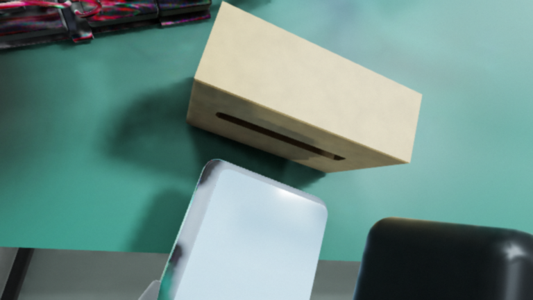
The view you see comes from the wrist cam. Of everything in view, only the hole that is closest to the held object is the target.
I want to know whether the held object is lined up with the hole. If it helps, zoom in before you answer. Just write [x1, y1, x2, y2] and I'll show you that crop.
[150, 0, 450, 300]
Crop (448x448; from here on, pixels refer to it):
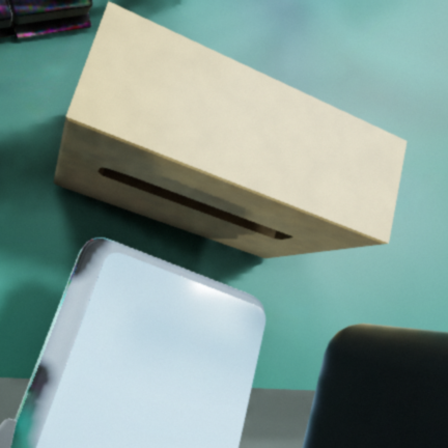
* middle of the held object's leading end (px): [181, 268]
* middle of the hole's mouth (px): [197, 206]
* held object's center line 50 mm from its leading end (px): [141, 401]
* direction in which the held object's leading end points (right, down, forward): [0.28, -0.89, 0.35]
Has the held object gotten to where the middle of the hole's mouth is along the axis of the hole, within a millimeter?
no
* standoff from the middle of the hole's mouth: 2.5 cm
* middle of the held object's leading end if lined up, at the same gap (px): [180, 266]
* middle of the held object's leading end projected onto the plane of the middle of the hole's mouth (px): [197, 209]
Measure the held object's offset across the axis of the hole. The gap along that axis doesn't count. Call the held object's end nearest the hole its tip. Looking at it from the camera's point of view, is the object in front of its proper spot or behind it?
behind
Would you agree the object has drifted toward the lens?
No
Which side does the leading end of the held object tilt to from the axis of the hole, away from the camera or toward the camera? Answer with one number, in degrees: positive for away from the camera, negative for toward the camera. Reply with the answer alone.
7.7
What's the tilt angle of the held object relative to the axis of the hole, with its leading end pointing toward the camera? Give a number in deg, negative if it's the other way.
-7.7
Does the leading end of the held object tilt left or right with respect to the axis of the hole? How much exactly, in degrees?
right, 0.7°
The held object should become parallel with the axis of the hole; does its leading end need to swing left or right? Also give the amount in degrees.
left, 0.7°
